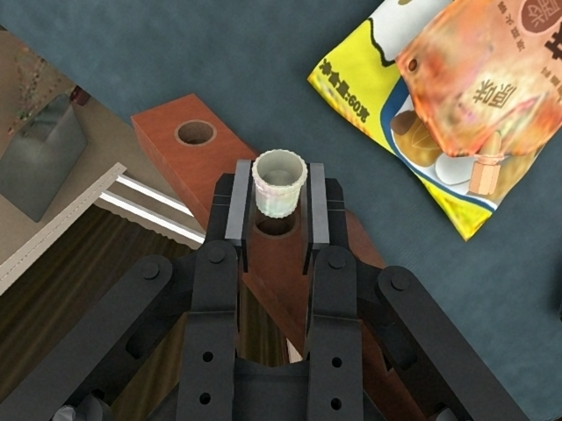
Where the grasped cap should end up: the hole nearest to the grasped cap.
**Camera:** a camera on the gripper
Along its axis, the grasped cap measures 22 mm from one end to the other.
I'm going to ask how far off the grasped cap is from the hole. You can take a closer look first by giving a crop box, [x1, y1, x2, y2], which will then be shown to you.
[210, 140, 350, 280]
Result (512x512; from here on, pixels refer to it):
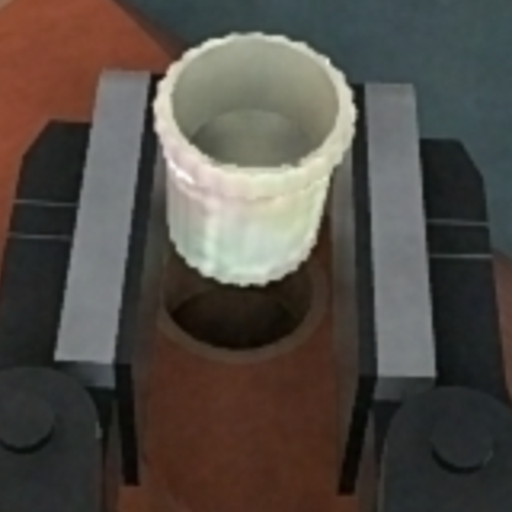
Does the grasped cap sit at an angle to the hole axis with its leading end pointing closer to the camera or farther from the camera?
Farther
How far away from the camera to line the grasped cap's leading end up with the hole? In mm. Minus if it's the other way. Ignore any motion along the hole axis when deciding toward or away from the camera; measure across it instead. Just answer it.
2
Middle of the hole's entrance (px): (236, 287)
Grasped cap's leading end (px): (242, 232)
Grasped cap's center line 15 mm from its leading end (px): (246, 145)
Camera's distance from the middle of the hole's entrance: 16.1 cm
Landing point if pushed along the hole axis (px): (238, 298)
